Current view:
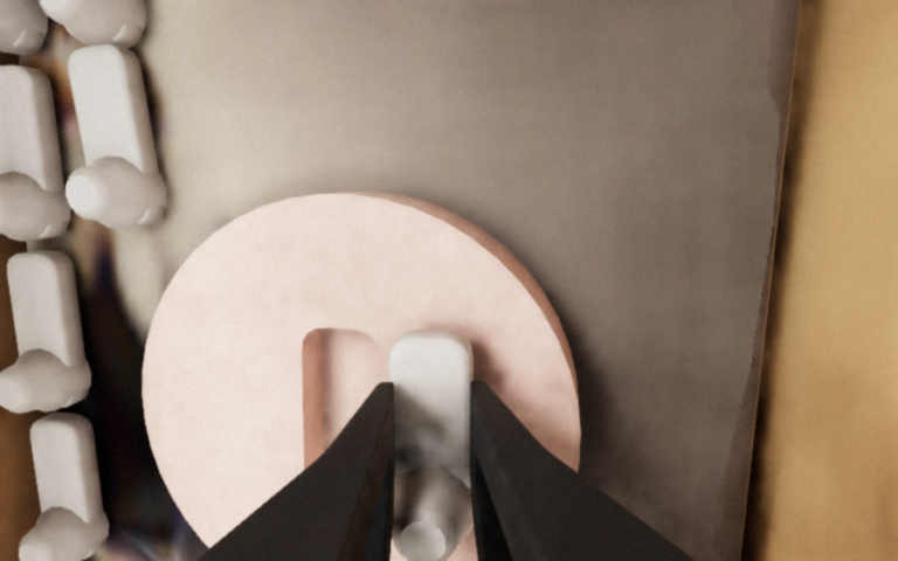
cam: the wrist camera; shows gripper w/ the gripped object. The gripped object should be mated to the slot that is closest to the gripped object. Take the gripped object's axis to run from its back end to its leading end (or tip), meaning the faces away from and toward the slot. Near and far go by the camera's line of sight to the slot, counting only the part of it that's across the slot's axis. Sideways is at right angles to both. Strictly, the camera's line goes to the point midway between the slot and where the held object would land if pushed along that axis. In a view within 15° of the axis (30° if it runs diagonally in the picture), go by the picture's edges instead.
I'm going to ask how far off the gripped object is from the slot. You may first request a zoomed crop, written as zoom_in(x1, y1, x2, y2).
zoom_in(170, 31, 700, 561)
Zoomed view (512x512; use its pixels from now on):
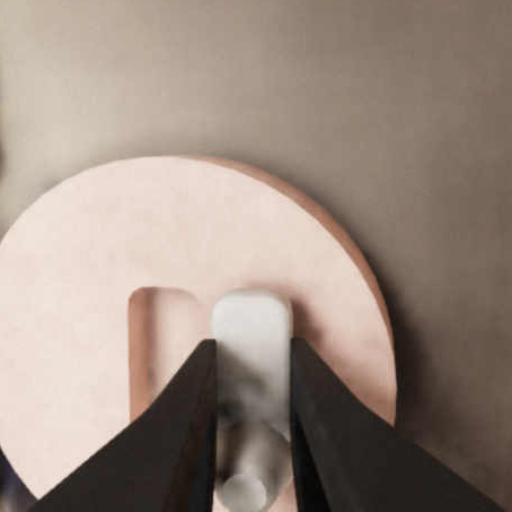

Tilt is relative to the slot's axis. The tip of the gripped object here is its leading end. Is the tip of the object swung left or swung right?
It's swung left.

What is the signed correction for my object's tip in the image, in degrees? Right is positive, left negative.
5°

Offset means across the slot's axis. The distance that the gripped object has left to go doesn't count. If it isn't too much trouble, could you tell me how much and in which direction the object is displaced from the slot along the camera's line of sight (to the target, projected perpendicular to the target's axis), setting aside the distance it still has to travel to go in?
16.7 mm toward the camera

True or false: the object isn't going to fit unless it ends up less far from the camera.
False

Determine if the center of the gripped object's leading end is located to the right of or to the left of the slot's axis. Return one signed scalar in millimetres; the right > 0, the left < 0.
17.5

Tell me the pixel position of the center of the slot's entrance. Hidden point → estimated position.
(167, 383)

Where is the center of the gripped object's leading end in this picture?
(255, 385)

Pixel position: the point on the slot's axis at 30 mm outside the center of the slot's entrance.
(108, 450)

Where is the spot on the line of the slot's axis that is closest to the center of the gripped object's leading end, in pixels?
(158, 393)

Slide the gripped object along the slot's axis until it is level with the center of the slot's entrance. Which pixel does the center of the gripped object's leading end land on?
(261, 375)
